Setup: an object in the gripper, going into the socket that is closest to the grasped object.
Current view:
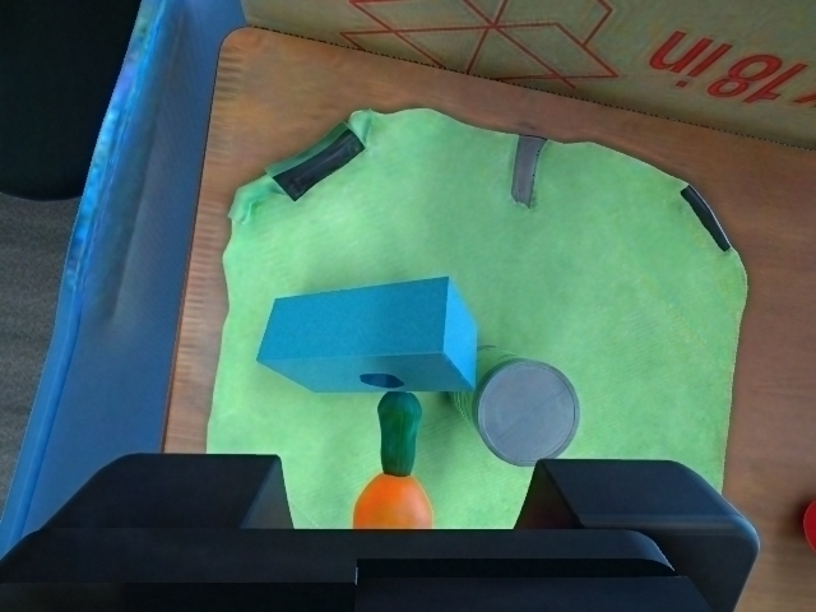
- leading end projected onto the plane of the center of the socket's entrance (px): x=402, y=377
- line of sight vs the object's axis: 89°
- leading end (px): x=400, y=391

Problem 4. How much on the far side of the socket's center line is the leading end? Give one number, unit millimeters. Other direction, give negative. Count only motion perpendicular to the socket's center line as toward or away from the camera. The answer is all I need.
-8.3

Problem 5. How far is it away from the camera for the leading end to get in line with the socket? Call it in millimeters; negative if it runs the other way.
8.3
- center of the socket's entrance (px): x=381, y=380
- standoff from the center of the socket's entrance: 5.7 mm

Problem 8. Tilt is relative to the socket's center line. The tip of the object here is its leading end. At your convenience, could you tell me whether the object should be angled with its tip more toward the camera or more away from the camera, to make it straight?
Away
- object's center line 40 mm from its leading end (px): x=394, y=502
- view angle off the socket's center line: 73°
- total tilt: 16°
